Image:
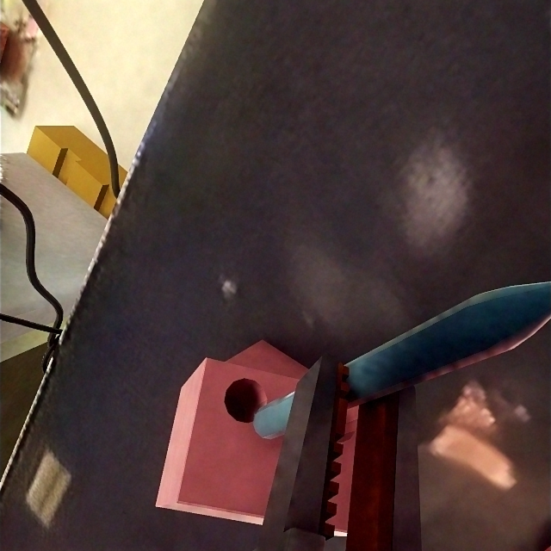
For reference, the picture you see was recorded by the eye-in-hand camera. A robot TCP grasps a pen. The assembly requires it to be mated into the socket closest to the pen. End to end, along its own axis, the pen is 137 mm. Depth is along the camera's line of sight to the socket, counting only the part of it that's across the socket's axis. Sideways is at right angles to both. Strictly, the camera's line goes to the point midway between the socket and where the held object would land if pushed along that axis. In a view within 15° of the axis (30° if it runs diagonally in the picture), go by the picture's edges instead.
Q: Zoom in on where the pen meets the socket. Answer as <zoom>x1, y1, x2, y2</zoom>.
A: <zoom>190, 350, 340, 500</zoom>
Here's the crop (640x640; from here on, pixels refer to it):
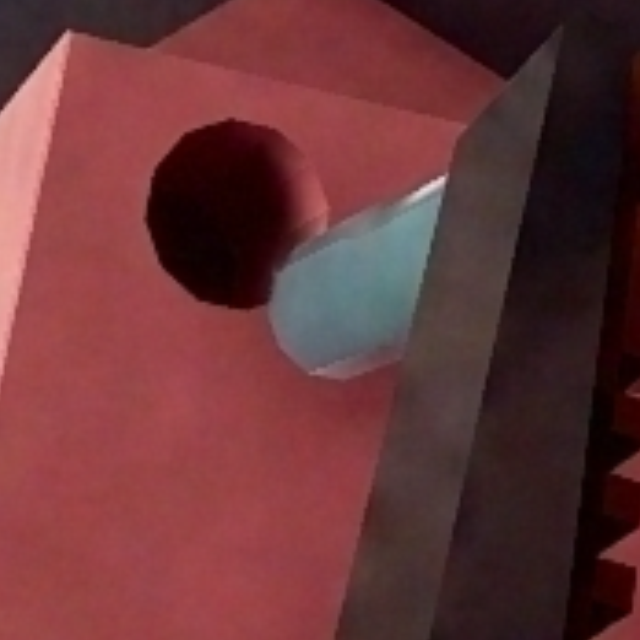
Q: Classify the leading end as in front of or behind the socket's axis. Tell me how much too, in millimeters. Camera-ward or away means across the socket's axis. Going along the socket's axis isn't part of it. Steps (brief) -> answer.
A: Leading end at [330, 309], socket at [238, 213]
Gap along the axis ≈ 6.8 mm
Pushed straight in, it lands at [306, 321]
Its miss has a component of 6.9 px away from the viewer
Scale that way ≈ 11.75 px/mm
Offset = 6.9 / 11.75 = 0.6 mm
Answer: behind, 0.6 mm
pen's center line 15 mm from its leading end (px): [390, 282]
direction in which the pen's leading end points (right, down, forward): [-0.31, 0.35, 0.88]
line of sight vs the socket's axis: 18°
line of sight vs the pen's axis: 19°
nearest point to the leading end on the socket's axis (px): [260, 198]
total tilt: 1°
